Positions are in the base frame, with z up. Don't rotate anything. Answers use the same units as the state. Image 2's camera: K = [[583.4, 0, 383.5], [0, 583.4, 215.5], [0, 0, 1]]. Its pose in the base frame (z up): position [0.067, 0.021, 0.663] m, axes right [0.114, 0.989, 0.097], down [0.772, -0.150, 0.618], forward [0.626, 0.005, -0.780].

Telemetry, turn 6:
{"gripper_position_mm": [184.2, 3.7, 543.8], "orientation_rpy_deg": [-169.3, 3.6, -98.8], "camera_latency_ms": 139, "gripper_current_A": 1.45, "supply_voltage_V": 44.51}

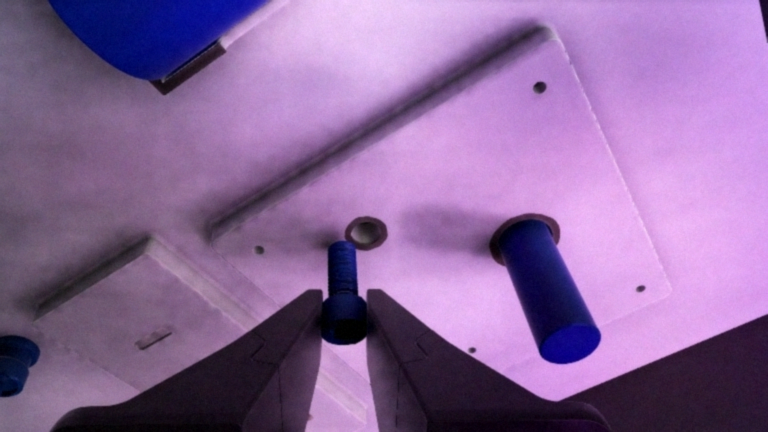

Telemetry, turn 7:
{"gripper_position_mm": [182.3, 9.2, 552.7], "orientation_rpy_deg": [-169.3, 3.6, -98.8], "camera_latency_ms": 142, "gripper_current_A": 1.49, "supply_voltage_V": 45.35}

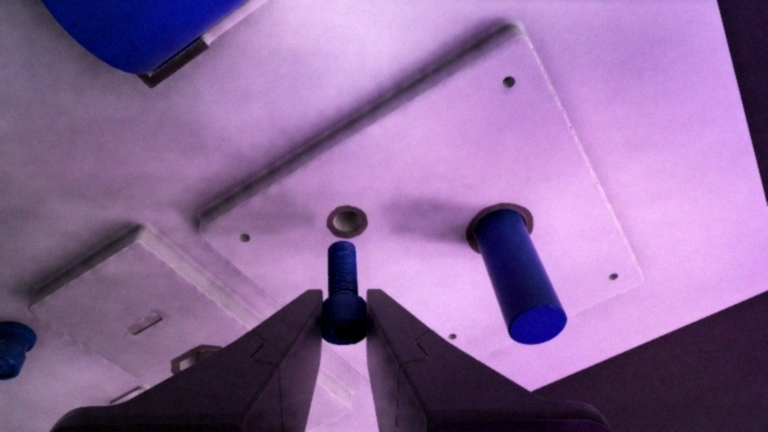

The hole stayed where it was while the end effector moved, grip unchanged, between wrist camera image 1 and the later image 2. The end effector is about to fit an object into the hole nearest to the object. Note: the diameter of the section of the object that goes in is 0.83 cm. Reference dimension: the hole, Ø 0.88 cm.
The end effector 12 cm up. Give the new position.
[182.3, 9.2, 672.7]

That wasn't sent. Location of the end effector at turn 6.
[184.2, 3.7, 543.8]

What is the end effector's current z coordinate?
552.7

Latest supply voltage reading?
45.35 V
